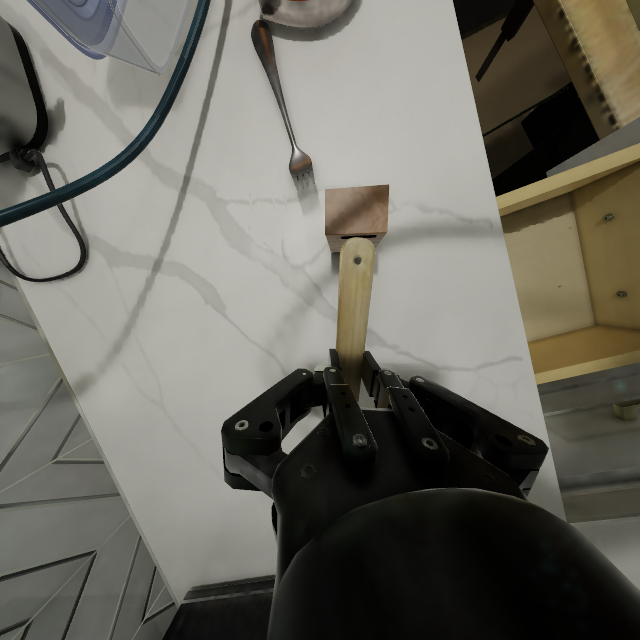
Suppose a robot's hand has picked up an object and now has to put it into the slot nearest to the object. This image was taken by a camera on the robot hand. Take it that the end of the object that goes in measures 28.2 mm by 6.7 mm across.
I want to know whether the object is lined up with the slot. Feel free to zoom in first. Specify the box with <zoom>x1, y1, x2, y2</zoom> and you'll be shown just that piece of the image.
<zoom>280, 190, 450, 360</zoom>
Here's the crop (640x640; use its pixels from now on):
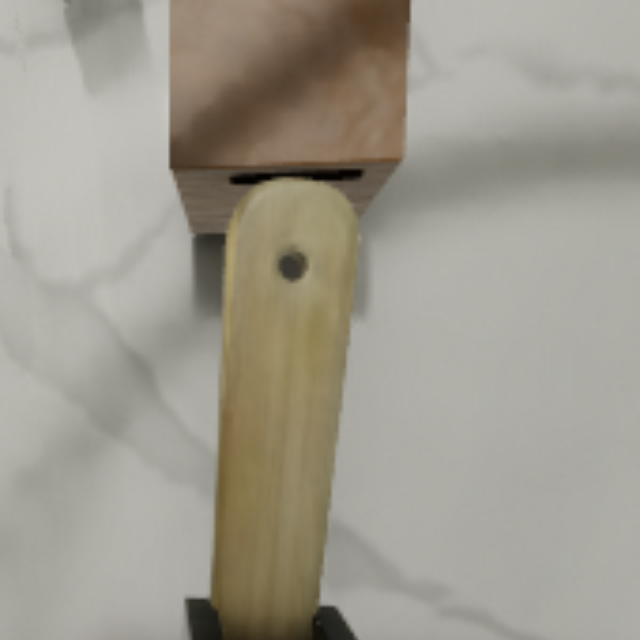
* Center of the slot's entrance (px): x=295, y=177
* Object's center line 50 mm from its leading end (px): x=276, y=417
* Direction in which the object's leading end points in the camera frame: [0.06, -0.99, -0.16]
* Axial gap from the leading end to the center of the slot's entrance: 3.9 mm
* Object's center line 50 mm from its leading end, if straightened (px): x=292, y=418
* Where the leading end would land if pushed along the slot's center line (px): x=298, y=160
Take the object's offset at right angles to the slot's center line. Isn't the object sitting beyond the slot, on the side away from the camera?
No
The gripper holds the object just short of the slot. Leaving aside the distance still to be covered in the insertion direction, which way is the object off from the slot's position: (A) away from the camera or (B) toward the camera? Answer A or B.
B
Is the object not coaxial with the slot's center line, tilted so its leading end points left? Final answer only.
No
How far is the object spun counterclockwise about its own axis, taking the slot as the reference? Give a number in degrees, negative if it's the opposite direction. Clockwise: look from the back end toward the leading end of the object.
-8.0
